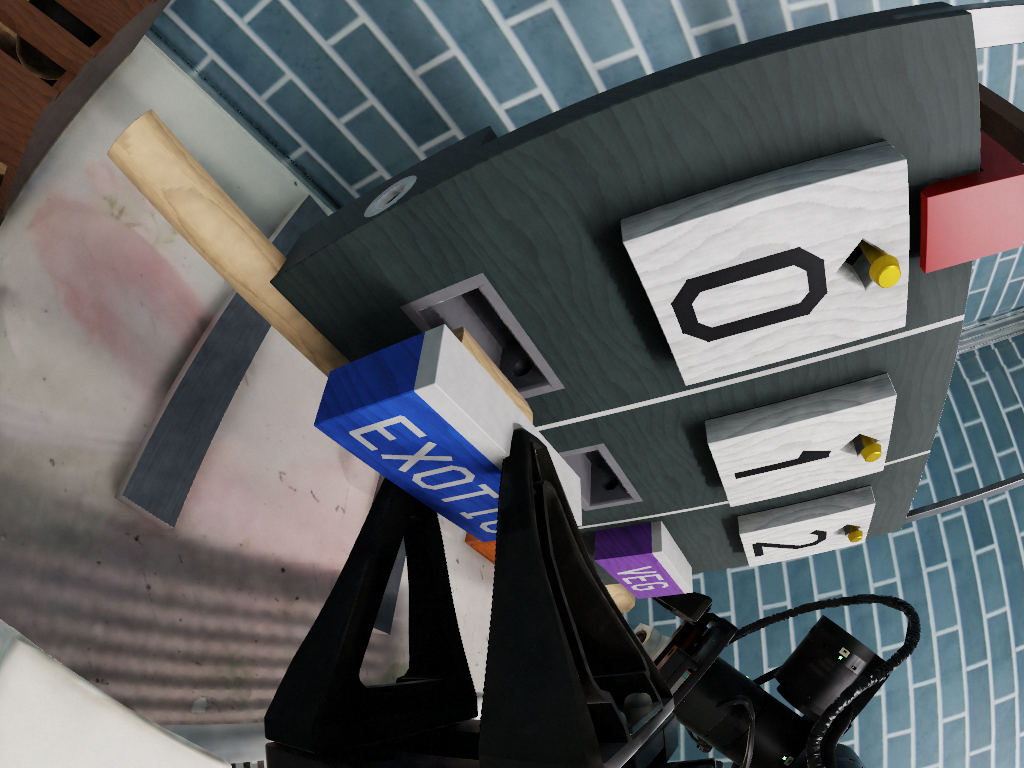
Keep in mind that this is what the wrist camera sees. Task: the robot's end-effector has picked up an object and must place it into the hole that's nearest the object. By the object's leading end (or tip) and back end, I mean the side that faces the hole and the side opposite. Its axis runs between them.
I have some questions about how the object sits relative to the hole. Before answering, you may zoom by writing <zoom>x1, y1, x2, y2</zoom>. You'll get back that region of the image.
<zoom>320, 240, 630, 550</zoom>
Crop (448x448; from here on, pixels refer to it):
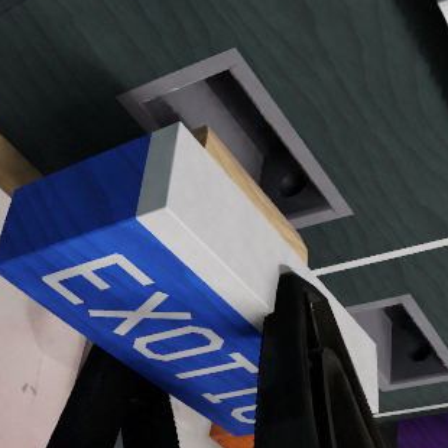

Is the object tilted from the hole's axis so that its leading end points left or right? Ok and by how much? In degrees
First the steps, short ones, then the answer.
Leading end at (224, 194)
30 mm back along its center line: (212, 324)
If it were straight, that would be at (198, 322)
The difference has a component of 14.0 px right
At about 5.63 px/mm, that's 14.0 / 5.63 = 2.5 mm
Its back end leans asin(2.5 / 30) = 5° that way, so its leading end points left
Answer: left, 5 deg

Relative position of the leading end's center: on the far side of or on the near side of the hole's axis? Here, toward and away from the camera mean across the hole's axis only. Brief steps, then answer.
Leading end at (224, 194), hole at (241, 158)
Gap along the axis ≈ 7.7 mm
Pushed straight in, it lands at (230, 166)
Its miss has a component of 10.7 px to the far side
Scale that way ≈ 3.26 px/mm
Offset = 10.7 / 3.26 = 3.3 mm
Answer: far side

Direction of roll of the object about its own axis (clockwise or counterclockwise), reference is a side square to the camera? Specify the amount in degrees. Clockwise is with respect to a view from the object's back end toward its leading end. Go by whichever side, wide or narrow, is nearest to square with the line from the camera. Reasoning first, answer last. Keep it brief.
Across its leading end, its midline runs from (190, 205) to (259, 182)
Square to the camera, that would run from (184, 190) to (264, 198)
So it's rolled about 35° counterclockwise
Answer: counterclockwise, 35 deg

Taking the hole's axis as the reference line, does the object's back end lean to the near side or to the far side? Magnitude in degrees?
0 deg
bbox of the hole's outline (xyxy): [142, 69, 330, 228]
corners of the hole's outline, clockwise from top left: (142, 103), (228, 69), (330, 207), (251, 228)
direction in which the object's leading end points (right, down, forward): [0.03, -0.78, 0.62]
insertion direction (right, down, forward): [0.11, -0.76, 0.64]
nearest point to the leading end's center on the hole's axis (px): (235, 186)
